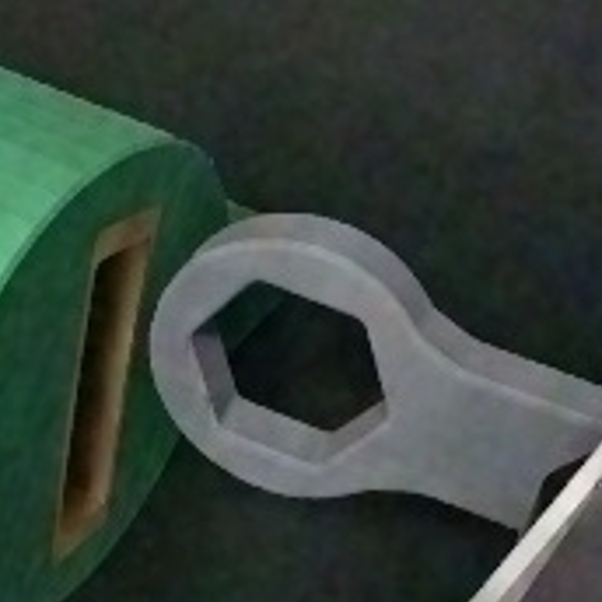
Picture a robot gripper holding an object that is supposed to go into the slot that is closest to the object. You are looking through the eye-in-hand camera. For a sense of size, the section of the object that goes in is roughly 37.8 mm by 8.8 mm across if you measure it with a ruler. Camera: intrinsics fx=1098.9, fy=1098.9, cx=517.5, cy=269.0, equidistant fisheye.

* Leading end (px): (162, 311)
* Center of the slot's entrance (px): (100, 394)
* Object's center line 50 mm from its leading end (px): (524, 449)
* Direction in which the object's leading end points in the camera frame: [-0.94, -0.35, -0.04]
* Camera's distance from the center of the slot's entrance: 14.2 cm
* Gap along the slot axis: 2 mm
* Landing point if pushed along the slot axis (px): (151, 306)
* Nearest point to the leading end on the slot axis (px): (111, 400)

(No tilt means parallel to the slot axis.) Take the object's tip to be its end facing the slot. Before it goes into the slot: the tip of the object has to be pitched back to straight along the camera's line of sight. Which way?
Away from the lens

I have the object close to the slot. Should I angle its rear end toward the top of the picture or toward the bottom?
Bottom

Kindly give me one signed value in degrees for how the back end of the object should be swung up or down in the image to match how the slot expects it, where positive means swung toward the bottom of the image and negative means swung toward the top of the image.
+3°

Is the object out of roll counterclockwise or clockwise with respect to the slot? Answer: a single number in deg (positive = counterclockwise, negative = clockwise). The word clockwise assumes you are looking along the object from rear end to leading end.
7

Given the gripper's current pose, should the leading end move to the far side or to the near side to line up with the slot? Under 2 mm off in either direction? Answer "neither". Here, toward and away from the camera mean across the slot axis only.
Near side

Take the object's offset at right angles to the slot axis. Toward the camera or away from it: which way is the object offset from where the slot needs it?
Away

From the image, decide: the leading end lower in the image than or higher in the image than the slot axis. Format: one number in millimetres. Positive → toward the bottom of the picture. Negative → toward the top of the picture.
-13
